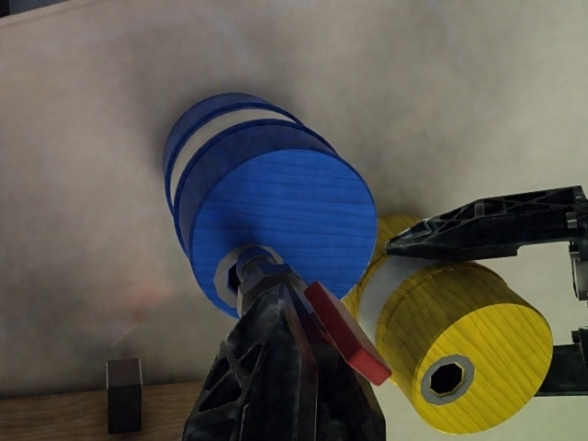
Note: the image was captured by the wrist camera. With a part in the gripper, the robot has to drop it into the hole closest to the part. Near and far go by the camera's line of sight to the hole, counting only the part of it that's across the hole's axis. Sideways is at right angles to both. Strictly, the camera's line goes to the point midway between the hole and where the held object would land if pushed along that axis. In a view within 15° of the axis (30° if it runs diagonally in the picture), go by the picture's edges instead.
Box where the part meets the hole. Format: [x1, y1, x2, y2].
[160, 180, 310, 330]
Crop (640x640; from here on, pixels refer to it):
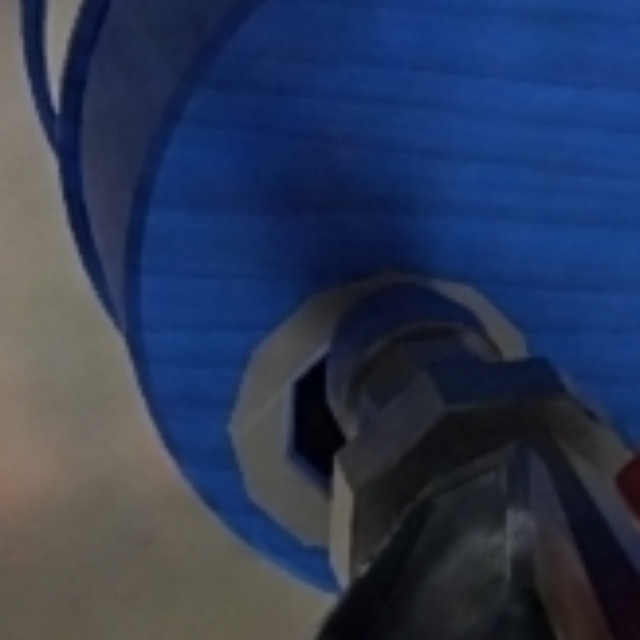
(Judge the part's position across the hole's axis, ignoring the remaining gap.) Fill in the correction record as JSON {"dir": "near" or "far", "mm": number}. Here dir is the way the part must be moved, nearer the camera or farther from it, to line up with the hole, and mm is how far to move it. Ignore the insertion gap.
{"dir": "far", "mm": 6}
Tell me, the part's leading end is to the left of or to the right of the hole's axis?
Right
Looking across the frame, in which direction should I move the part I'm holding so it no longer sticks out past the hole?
To the left.
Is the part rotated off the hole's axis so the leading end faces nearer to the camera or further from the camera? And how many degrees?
Nearer, 6.0°
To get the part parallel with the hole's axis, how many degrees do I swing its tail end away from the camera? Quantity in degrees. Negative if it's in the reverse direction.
-6.0
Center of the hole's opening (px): (386, 416)
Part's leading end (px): (394, 341)
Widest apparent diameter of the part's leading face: 149 px
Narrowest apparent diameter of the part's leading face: 122 px
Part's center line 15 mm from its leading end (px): (456, 455)
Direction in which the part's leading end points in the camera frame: [-0.33, -0.44, 0.84]
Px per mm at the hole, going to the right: 14.0
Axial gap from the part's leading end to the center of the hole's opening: 2 mm
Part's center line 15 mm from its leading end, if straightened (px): (445, 438)
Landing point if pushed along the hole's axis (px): (387, 328)
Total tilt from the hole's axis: 6.1°
